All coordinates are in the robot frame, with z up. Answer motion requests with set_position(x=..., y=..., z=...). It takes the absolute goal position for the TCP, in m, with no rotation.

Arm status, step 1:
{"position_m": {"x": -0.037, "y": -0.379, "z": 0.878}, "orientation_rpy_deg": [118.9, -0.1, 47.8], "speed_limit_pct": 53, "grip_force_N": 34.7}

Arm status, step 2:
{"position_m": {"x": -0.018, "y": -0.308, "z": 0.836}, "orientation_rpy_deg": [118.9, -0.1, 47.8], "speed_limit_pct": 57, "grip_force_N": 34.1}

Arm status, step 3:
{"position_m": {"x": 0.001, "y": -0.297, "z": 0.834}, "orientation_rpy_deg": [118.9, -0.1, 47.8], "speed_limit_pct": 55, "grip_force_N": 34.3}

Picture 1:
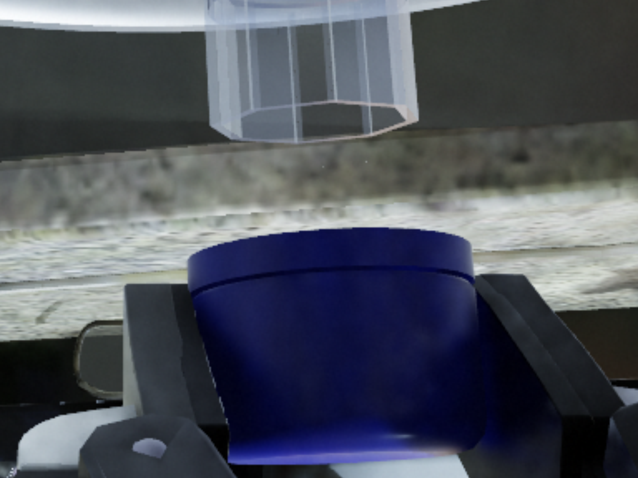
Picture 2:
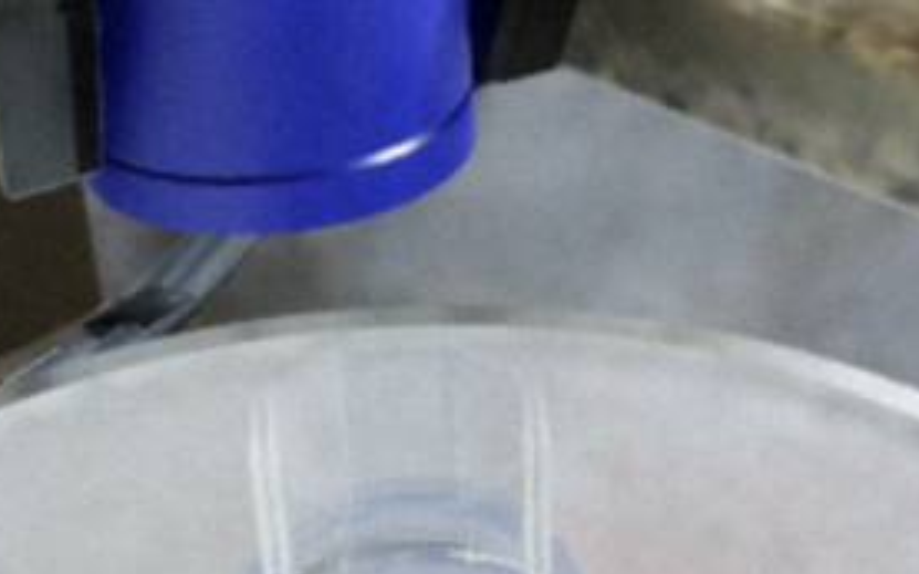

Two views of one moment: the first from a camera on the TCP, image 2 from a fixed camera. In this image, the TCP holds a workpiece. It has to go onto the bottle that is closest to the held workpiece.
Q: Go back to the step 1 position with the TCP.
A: set_position(x=-0.037, y=-0.379, z=0.878)
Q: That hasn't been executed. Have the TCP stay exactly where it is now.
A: set_position(x=0.001, y=-0.297, z=0.834)
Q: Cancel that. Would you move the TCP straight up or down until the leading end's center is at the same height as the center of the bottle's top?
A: set_position(x=0.001, y=-0.297, z=0.816)
